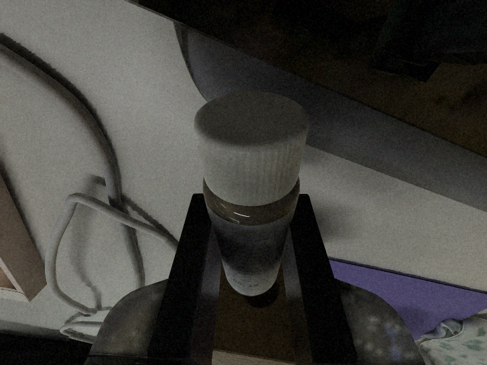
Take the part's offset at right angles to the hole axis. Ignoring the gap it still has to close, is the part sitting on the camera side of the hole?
Yes
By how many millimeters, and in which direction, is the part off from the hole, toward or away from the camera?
17.6 mm toward the camera
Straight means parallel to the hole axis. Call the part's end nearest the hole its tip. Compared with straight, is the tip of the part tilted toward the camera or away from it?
The tip is tilted 16° away from the camera.
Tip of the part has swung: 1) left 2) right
1
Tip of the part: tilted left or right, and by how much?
Left by 8°
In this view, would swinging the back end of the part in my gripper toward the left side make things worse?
No
